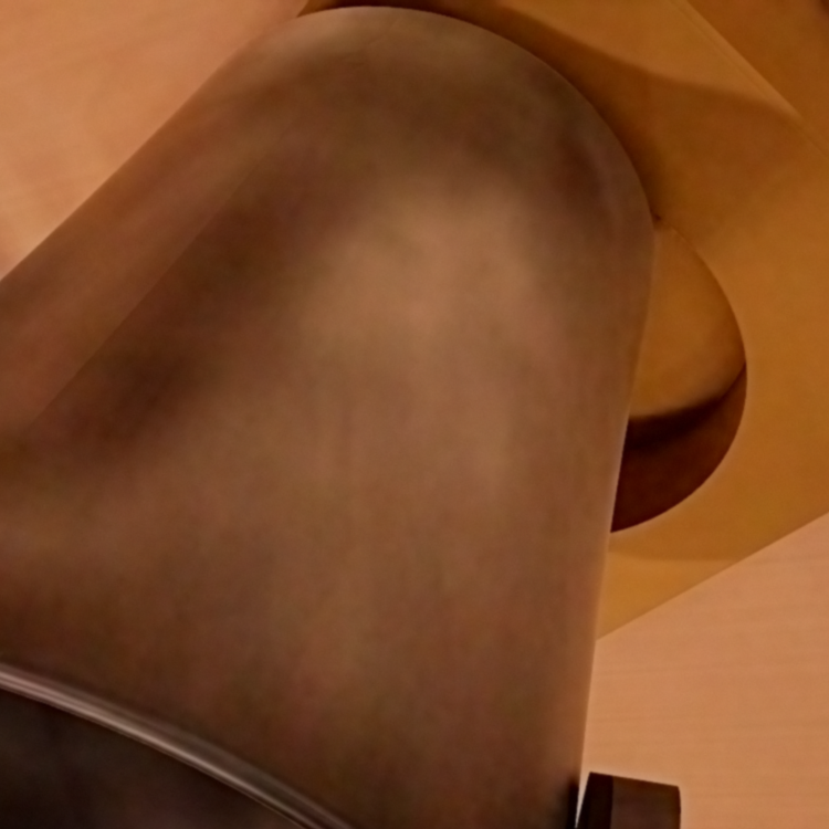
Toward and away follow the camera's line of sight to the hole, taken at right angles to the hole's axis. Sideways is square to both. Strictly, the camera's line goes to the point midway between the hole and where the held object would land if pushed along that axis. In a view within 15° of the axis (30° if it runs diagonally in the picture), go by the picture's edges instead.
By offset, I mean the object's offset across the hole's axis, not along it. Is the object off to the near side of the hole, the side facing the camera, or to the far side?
near
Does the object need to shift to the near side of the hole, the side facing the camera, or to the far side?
far
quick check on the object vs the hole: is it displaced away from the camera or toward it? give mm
toward the camera, 17.8 mm
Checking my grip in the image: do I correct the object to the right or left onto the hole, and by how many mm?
Right, 17.6 mm
